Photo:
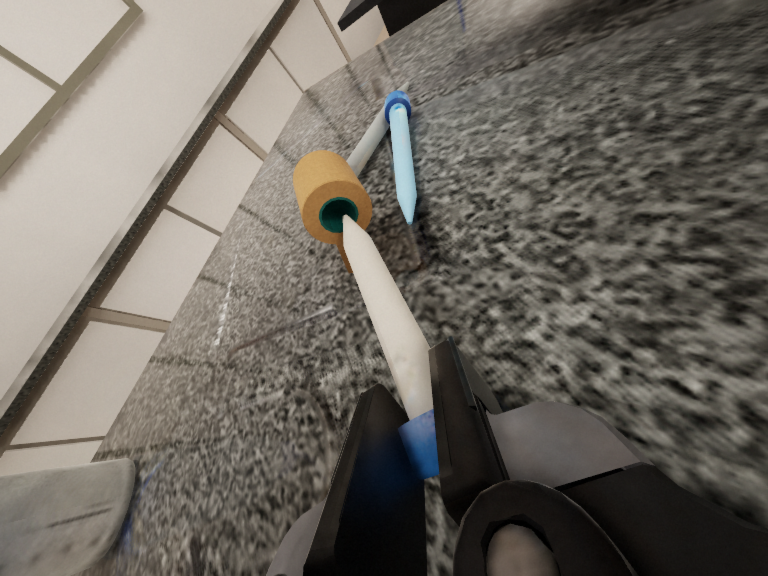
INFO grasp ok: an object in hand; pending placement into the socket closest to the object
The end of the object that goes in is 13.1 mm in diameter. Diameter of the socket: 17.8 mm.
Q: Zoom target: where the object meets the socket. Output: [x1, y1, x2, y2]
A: [290, 190, 410, 310]
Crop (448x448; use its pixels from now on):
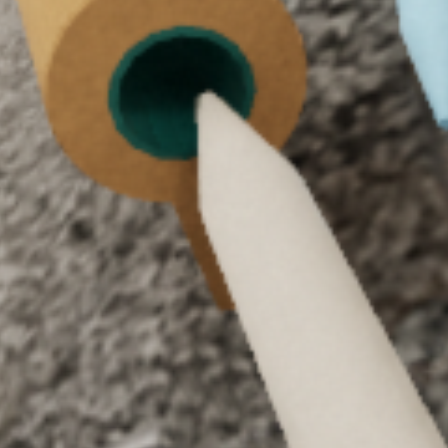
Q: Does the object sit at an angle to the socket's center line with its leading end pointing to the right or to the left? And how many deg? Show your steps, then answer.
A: Leading end at [207, 101]
50 mm back along its center line: [330, 371]
If it were straight, that would be at [331, 367]
The difference has a component of 2.2 px to the left
At about 9.71 px/mm, that's 2.2 / 9.71 = 0.2 mm
Its rear end leans asin(0.2 / 50) = 0° that way
=> 0°
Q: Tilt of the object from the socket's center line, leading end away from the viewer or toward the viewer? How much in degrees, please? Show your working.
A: If it were straight, the object would be seen about 35° from end-on
It's seen about 35° from end-on
Its rear end leans 35 - 35 = 0°
=> 0°
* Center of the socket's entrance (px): [183, 97]
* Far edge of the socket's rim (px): [206, 146]
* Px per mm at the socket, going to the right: 7.2
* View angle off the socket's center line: 34°
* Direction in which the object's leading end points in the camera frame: [-0.35, -0.74, 0.57]
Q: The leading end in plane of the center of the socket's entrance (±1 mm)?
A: No
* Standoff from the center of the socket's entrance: 2.9 mm
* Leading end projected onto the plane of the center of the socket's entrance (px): [202, 90]
